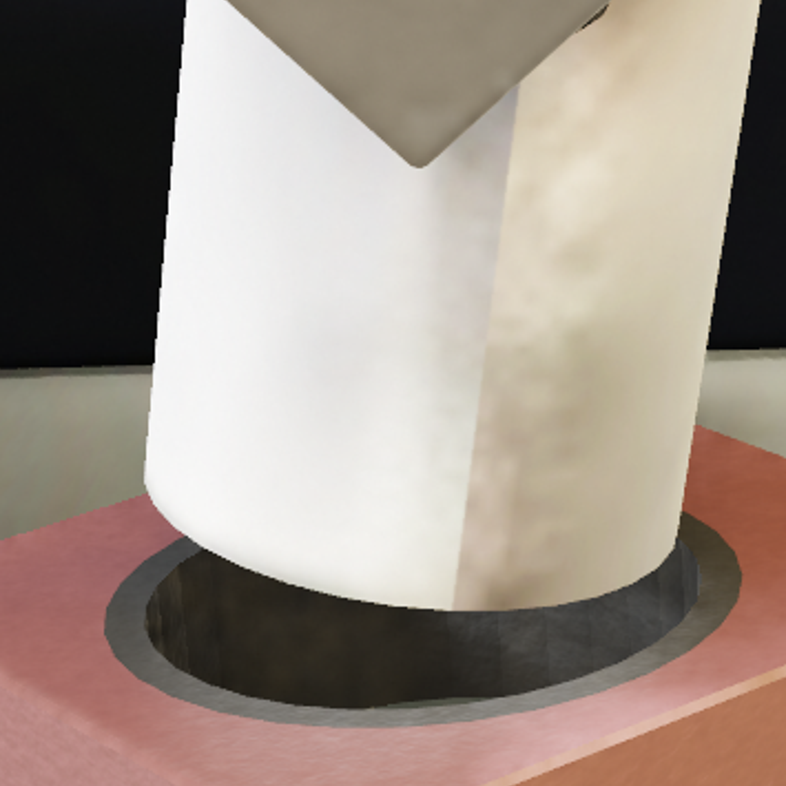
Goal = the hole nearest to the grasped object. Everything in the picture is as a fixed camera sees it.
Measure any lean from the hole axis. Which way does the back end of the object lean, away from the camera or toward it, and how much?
Toward the camera, 2 degrees.
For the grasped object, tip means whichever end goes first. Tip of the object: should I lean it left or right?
Right.
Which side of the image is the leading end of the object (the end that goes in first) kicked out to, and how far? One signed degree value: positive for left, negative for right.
11°
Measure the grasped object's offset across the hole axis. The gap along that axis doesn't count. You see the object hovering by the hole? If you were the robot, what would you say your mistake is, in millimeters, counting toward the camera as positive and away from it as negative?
-1.0 mm
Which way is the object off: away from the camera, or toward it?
away
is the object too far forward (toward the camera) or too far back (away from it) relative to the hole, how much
too far back, 1.0 mm
